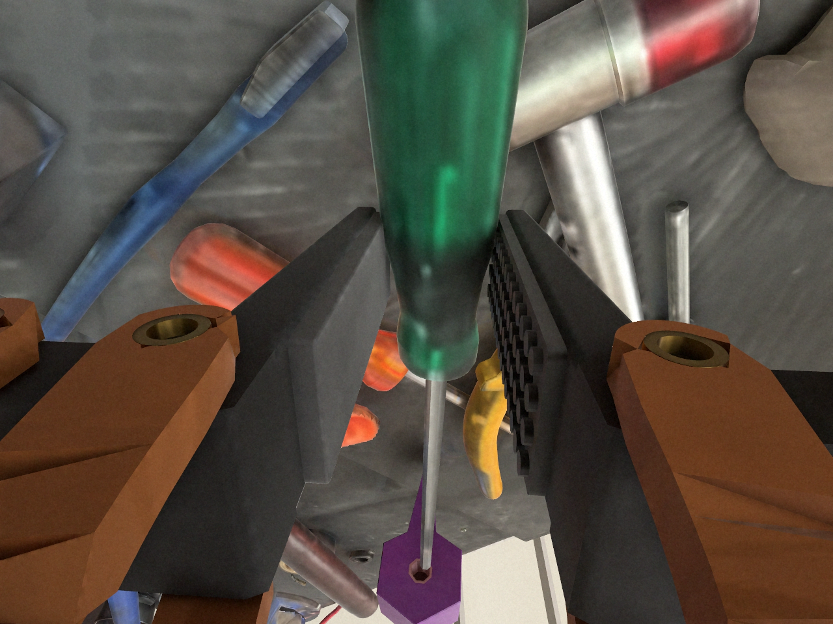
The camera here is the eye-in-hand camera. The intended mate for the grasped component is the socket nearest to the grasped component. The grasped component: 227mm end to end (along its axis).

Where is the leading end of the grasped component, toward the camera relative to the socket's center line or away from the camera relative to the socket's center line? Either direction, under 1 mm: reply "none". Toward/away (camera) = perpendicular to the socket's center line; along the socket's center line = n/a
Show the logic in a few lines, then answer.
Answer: Leading end at [425, 564], socket at [420, 570]
Gap along the axis ≈ 22.3 mm
Pushed straight in, it lands at [425, 581]
Its miss has a component of 10.6 px toward the camera
Scale that way ≈ 2.22 px/mm
Offset = 10.6 / 2.22 = 4.8 mm
Final answer: toward
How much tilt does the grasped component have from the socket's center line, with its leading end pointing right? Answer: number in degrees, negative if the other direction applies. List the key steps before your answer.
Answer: Leading end at [425, 564]
50 mm back along its center line: [425, 510]
If it were straight, that would be at [424, 517]
The difference has a component of 1.3 px right
At about 2.59 px/mm, that's 1.3 / 2.59 = 0.5 mm
Its back end leans asin(0.5 / 50) = 1° that way, so its leading end points left
Final answer: -1
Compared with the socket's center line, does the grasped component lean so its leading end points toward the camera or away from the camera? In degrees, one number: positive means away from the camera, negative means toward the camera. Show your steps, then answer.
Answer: If it were straight, the grasped component would be seen about 19° from end-on
It's seen about 22° from end-on
Its back end leans 22 - 19 = 3° away from the camera, so its leading end points toward the camera
Final answer: -3
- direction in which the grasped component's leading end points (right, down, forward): [0.01, 0.77, 0.64]
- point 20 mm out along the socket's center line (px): [419, 555]
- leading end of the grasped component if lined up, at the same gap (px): [419, 553]
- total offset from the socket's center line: 5.4 mm
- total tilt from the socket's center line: 3°
